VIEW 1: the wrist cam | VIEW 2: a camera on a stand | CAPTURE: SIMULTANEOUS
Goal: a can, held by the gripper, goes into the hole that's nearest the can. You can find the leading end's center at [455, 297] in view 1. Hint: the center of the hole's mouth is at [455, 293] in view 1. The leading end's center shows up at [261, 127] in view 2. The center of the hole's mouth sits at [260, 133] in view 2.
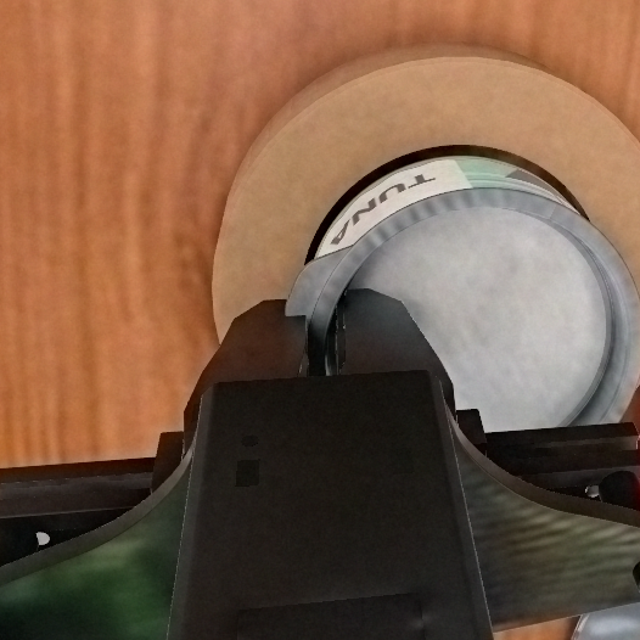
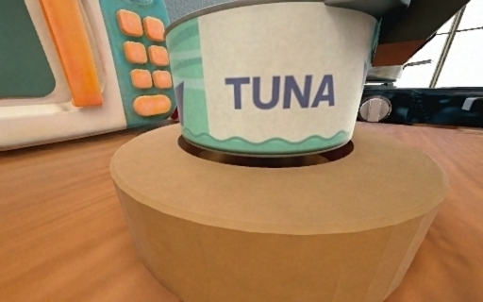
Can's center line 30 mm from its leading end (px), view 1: [479, 350]
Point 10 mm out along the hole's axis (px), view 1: [462, 311]
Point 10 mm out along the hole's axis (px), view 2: [261, 109]
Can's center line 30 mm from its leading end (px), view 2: [262, 47]
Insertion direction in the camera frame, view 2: [0.00, 0.94, 0.35]
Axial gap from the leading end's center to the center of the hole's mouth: 2.4 mm
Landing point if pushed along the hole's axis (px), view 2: [261, 133]
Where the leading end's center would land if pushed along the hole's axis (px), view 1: [453, 293]
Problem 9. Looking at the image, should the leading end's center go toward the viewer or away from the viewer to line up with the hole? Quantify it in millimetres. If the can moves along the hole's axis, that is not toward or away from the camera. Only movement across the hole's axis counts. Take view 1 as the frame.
Away, 0.1 mm
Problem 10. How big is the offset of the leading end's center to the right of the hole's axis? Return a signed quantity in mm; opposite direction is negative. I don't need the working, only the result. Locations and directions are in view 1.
-0.4
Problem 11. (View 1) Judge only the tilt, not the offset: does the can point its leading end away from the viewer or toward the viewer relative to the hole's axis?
Away
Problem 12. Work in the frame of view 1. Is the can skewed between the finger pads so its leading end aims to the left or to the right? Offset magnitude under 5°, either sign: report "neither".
neither
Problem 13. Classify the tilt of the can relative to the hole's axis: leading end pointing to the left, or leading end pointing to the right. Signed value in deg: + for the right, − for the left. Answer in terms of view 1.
-1.3
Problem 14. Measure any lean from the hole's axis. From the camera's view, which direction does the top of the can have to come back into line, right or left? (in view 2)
Right
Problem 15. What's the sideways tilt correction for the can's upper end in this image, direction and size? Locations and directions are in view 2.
Right, 1.6°
